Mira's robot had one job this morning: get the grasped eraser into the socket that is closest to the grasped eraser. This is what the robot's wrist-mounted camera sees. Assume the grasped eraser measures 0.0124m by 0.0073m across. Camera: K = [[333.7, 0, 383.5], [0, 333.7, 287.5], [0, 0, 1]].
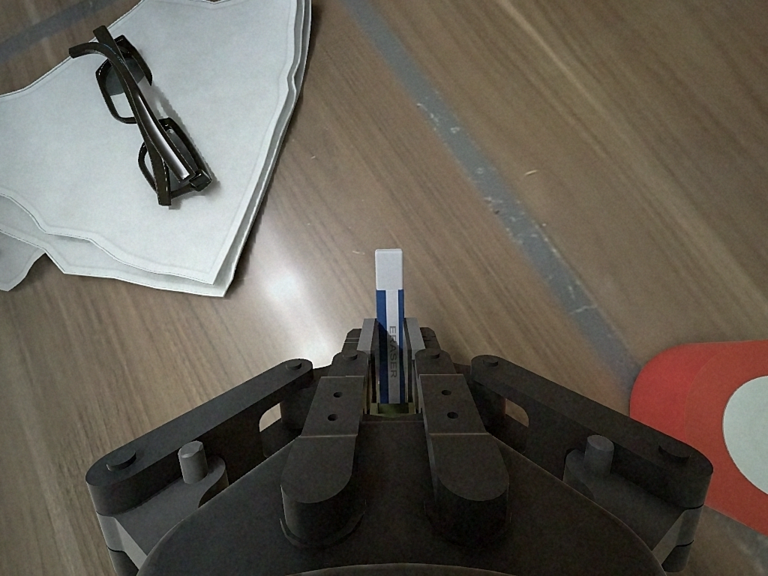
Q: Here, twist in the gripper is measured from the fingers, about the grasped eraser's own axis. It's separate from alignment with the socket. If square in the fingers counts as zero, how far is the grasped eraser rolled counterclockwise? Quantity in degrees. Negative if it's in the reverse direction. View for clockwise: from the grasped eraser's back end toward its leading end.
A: 1
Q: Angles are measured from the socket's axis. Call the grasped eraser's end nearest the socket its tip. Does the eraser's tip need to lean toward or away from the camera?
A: It needs to lean toward the camera.
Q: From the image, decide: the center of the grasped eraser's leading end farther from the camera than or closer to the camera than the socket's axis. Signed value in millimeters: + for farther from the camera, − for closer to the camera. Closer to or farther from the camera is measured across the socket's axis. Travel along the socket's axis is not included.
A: 4.8
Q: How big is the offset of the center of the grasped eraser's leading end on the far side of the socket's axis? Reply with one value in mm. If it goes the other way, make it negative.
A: 4.8
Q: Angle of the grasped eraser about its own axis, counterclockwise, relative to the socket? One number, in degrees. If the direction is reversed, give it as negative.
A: 3
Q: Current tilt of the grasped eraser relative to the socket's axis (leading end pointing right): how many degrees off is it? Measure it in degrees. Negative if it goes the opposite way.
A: -1
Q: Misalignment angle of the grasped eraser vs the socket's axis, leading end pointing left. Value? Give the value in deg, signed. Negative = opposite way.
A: 1
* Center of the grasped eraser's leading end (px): [392, 399]
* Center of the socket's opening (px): [392, 407]
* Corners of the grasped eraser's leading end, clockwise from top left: [380, 395], [404, 395], [405, 403], [379, 404]
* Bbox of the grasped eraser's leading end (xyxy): [379, 395, 405, 404]
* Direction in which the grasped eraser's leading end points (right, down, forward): [0.03, 0.96, 0.27]
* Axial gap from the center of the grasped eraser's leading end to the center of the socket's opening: 1.8 mm
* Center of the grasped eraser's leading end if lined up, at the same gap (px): [392, 404]
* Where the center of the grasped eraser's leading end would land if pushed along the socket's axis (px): [392, 403]
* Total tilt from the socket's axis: 7°
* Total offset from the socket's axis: 4.8 mm
